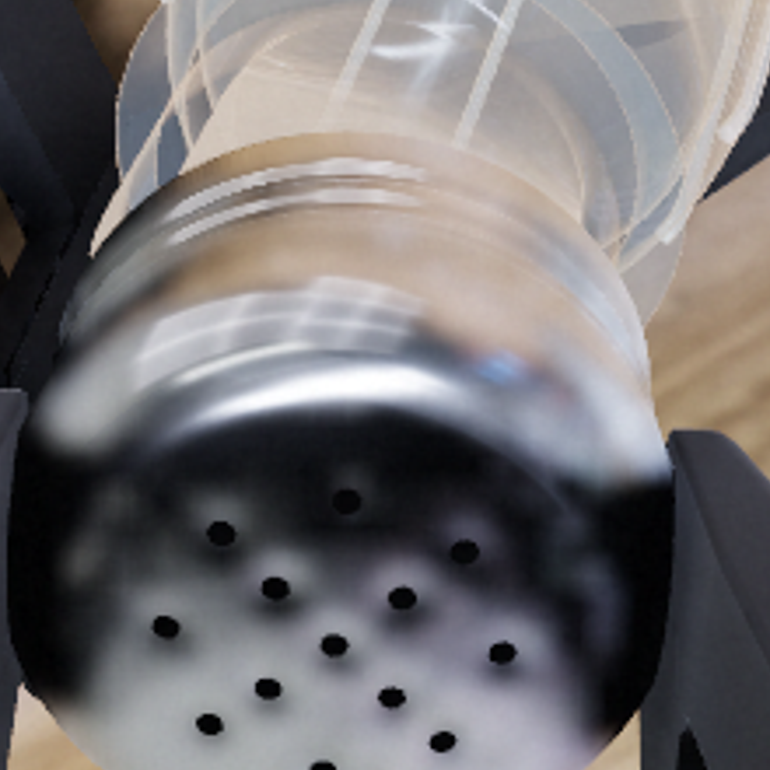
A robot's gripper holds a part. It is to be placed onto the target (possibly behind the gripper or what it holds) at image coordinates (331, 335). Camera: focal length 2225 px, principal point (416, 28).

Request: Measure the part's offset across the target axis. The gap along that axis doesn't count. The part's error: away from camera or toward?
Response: Toward the camera.

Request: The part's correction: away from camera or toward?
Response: Away from the camera.

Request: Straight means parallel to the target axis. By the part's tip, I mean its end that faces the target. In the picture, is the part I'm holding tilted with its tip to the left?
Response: Yes

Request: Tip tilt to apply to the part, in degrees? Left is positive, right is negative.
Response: -10°

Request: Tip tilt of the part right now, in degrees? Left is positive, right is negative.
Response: +10°

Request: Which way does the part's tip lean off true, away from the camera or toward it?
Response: Away

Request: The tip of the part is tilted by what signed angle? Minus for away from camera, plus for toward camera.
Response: -10°

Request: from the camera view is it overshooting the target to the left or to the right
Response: to the right

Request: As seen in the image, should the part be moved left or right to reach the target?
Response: Left

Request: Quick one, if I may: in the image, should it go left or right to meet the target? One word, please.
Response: left
